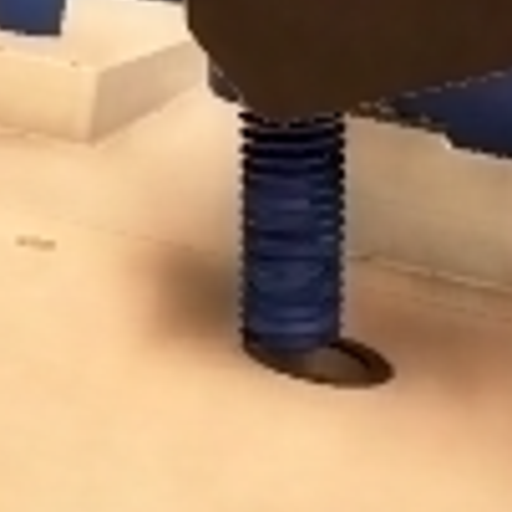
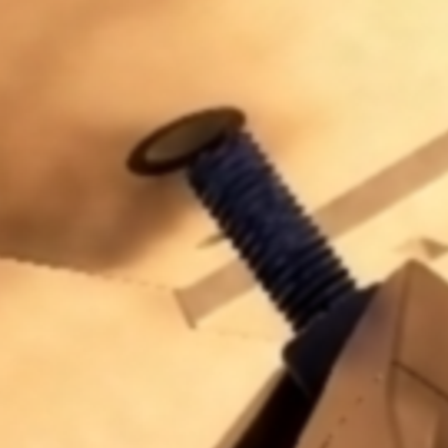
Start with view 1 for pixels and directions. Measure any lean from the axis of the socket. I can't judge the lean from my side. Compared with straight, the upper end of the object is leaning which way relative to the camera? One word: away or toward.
toward

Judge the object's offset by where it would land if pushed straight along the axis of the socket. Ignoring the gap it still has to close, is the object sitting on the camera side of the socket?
Yes

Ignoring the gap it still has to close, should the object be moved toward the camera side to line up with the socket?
No

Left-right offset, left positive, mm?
2.4 mm

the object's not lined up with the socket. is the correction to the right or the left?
to the right

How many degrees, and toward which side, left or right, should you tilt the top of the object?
9 degrees, right
